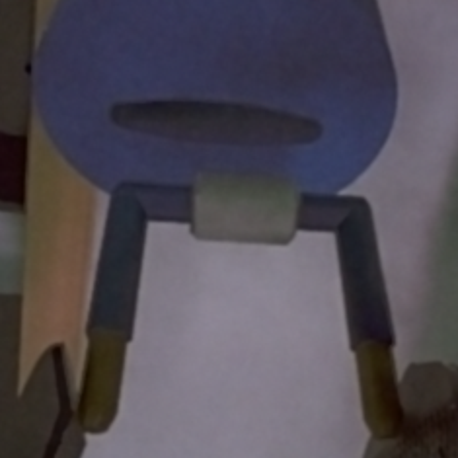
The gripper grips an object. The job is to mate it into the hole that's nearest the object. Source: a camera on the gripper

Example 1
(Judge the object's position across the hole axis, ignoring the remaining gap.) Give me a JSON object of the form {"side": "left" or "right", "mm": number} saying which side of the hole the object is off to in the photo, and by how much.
{"side": "right", "mm": 8.7}
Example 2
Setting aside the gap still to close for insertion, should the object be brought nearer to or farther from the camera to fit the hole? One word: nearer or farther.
farther
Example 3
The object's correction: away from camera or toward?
Away from the camera.
